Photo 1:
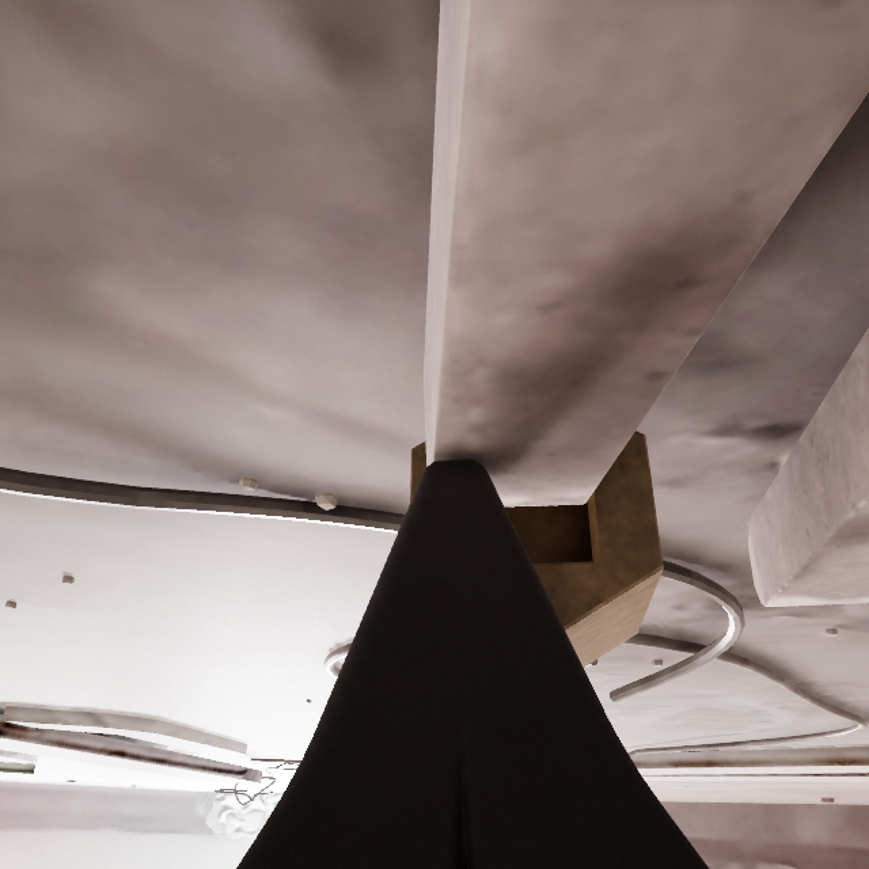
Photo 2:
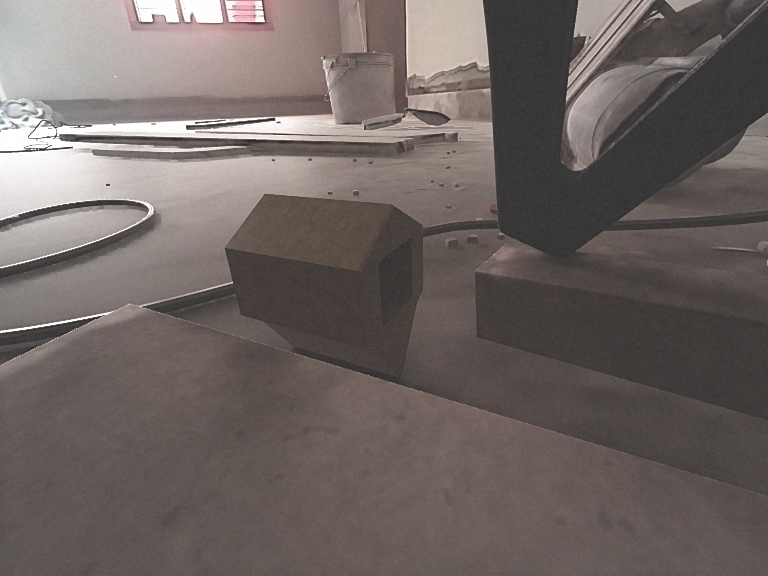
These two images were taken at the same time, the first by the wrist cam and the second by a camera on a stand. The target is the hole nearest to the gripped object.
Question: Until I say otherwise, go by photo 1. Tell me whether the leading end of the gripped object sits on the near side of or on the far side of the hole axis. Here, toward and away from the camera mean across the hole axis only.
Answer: Near side

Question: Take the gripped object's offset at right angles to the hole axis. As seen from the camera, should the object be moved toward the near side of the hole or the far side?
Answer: far

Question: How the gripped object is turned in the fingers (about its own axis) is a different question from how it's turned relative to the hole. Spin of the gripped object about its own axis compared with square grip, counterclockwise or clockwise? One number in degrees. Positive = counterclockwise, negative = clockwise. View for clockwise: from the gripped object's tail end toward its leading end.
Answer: 0

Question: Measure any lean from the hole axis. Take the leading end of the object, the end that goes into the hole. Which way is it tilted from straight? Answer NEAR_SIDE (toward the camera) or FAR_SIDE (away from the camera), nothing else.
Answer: FAR_SIDE

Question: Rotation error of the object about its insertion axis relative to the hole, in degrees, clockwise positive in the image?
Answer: -2

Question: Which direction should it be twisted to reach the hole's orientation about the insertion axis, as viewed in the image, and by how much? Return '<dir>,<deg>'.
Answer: clockwise,2
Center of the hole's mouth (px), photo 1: [529, 503]
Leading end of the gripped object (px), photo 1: [501, 437]
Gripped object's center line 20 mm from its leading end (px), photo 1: [530, 339]
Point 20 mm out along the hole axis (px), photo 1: [521, 434]
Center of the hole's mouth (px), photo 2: [397, 281]
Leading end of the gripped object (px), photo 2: [490, 288]
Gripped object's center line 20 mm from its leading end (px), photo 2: [592, 309]
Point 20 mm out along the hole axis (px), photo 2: [481, 296]
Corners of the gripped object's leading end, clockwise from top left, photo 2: [472, 270], [506, 242], [505, 303], [474, 337]
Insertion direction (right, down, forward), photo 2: [-0.88, -0.17, 0.44]
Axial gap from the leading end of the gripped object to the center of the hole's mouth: 21.4 mm
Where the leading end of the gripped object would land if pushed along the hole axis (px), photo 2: [401, 273]
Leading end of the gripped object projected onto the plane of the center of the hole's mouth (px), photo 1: [513, 511]

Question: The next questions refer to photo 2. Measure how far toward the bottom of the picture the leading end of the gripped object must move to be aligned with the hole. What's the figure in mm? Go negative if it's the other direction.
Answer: 1.8

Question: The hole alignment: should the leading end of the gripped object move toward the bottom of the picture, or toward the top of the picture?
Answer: Down

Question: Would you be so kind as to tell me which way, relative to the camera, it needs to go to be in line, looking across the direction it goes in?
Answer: Toward the camera

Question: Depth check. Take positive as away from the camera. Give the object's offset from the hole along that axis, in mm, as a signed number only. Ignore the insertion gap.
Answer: +1.4
